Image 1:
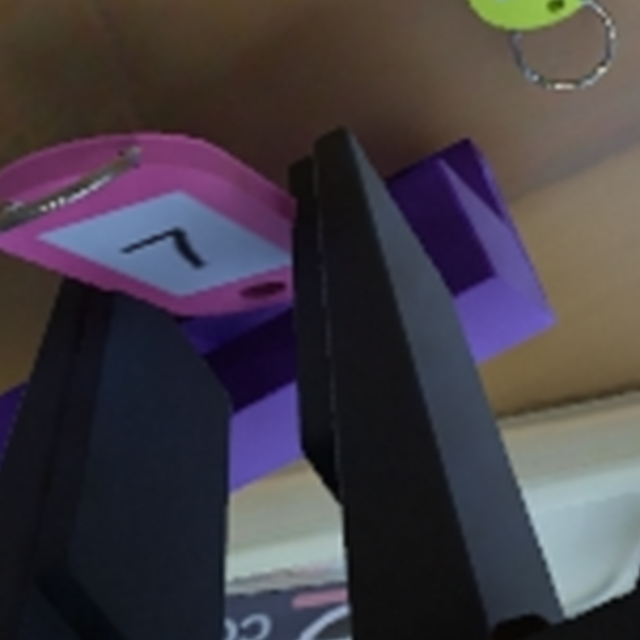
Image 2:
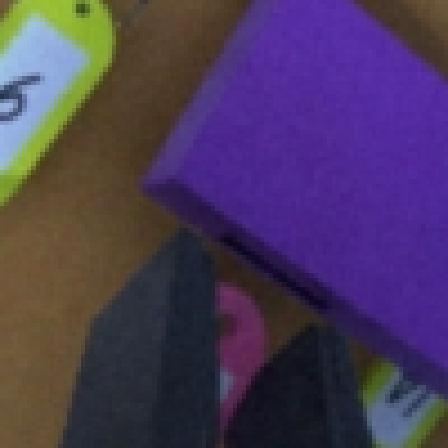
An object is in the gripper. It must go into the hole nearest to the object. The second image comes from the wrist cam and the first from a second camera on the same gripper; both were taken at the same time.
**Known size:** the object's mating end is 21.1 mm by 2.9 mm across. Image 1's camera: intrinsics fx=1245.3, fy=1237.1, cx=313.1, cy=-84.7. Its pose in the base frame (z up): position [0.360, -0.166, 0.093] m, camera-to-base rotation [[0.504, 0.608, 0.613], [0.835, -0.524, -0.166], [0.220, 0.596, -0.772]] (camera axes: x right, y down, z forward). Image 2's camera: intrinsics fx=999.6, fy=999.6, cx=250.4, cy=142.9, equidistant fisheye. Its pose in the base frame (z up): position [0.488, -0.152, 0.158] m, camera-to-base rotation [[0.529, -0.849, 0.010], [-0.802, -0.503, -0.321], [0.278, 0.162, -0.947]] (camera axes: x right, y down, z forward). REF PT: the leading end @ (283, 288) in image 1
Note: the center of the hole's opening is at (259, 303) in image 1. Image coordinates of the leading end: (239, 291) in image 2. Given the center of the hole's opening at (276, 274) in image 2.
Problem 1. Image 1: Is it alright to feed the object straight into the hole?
Not yet. Tilt the object's back end 3 deg toward the viewer, pivoting on its leading end. Roll it 12 deg anticlockwise, as seen from its back end. Move the object 2.5 mm toward the bottom of the picture and 4.7 mm away from the viewer. Then push it straight in.
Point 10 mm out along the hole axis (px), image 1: (227, 291)
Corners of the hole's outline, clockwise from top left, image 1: (171, 330), (336, 241), (351, 275), (183, 365)
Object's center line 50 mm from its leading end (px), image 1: (42, 165)
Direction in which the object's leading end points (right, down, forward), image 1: [0.36, 0.44, 0.82]
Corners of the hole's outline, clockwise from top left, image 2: (218, 237), (229, 235), (333, 308), (320, 309)
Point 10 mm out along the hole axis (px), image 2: (248, 325)
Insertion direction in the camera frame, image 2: [0.46, -0.80, 0.37]
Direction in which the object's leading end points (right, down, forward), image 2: [0.48, -0.82, 0.31]
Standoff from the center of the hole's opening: 6.5 mm
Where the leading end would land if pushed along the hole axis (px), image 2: (257, 257)
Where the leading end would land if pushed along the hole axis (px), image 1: (302, 296)
